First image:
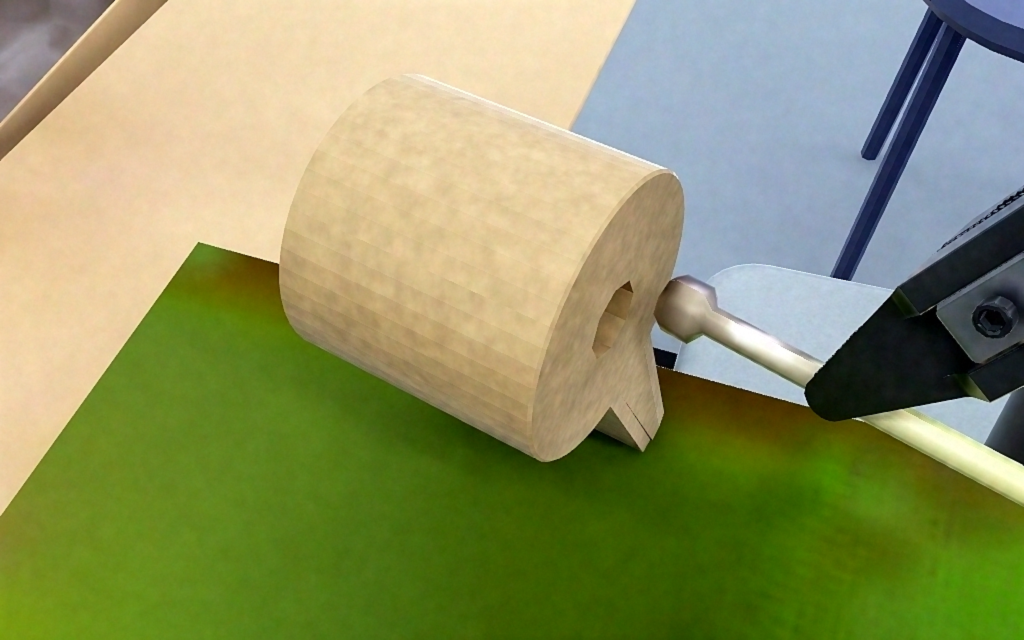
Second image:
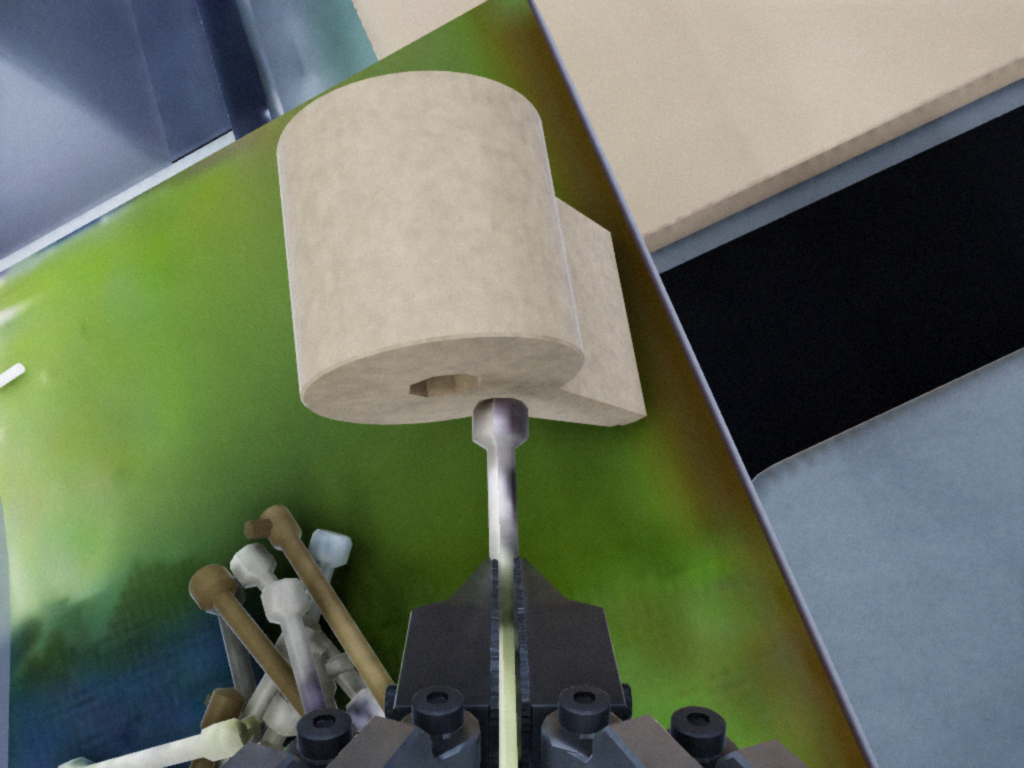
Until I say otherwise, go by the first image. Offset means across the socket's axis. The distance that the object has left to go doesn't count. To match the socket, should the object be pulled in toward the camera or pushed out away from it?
Pulled in
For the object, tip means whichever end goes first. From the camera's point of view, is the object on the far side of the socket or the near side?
The far side
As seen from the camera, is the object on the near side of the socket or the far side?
far
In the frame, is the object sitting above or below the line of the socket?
Above
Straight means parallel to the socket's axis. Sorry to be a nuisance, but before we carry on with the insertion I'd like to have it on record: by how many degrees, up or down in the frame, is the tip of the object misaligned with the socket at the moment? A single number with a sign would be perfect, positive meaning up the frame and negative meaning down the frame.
+4°
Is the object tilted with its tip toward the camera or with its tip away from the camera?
It's tilted 5° with its tip away from the camera.
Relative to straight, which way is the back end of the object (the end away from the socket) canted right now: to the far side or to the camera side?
Camera side
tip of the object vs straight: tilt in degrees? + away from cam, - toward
+5°
